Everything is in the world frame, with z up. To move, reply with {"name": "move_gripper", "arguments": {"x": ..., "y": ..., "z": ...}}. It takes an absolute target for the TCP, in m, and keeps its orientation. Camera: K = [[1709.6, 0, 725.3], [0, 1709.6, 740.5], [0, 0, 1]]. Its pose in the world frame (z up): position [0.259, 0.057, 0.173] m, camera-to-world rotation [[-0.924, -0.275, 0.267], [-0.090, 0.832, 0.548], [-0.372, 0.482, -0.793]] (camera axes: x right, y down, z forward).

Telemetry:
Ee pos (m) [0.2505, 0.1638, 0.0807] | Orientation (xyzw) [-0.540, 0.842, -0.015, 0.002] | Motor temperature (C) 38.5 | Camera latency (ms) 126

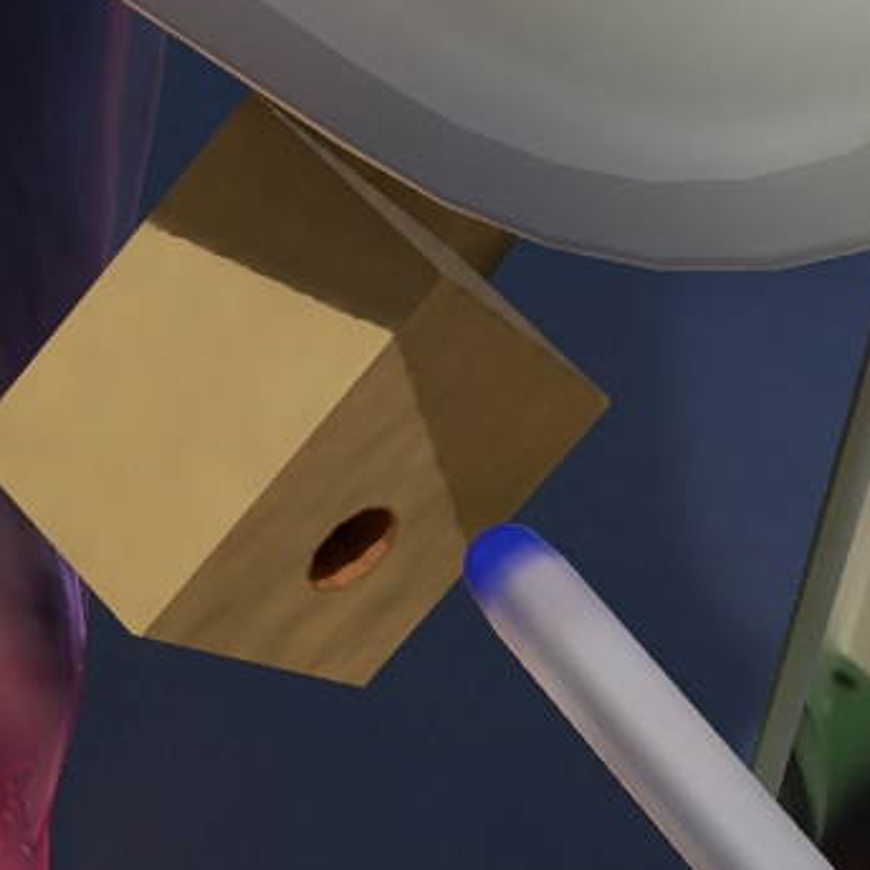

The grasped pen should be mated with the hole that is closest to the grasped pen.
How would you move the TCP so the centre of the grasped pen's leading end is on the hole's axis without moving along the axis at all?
{"name": "move_gripper", "arguments": {"x": 0.2546, "y": 0.1692, "z": 0.0865}}
